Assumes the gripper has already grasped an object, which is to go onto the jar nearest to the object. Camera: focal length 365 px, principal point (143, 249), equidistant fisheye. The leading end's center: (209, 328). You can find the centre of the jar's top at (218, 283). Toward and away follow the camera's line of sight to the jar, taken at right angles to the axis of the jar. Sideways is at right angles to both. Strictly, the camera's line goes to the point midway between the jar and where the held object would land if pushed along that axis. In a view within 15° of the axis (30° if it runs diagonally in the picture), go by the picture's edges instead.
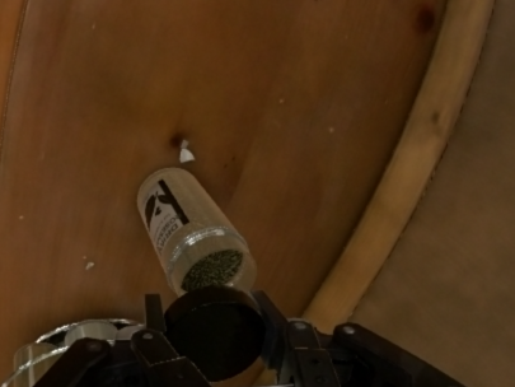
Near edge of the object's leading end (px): (190, 290)
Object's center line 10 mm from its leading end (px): (214, 342)
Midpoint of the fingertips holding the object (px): (203, 310)
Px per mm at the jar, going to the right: 2.2
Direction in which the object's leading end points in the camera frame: [-0.05, -0.44, 0.90]
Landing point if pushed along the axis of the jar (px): (197, 300)
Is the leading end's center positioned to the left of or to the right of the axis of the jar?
Left
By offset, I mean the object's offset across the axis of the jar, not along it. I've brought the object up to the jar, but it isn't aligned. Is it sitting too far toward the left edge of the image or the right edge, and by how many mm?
The left edge, 12.8 mm
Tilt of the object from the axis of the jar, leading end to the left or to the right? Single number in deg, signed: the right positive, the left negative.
+4
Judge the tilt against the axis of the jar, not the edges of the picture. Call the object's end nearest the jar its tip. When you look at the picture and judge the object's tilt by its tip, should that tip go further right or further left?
The tip should go further left.
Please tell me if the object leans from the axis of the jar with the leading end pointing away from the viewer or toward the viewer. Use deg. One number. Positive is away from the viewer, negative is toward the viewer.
+12
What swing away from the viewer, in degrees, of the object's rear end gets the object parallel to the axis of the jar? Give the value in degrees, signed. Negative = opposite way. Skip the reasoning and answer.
+12
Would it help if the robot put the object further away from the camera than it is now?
No
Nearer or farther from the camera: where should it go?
nearer
